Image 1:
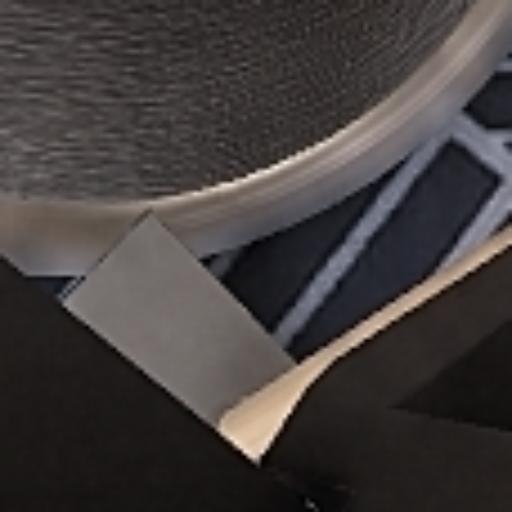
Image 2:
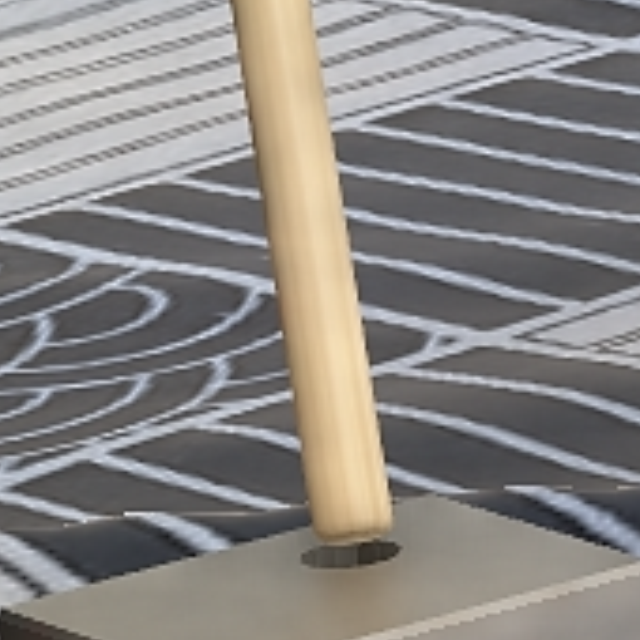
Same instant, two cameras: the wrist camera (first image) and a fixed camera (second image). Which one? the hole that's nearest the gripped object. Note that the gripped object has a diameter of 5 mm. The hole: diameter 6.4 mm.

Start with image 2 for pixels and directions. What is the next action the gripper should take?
Tilt the gripped object's tail end 2.7 deg right and 25.5 deg towards the camera, pivoting on its leading end. Then slide it straight in.
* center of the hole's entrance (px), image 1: (236, 433)
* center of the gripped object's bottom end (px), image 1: (238, 436)
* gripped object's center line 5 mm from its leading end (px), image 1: (261, 422)
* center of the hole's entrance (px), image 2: (350, 554)
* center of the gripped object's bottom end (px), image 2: (355, 537)
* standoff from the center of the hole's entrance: 1.0 mm
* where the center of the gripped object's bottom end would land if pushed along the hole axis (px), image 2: (356, 552)
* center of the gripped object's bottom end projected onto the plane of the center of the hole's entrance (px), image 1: (238, 437)
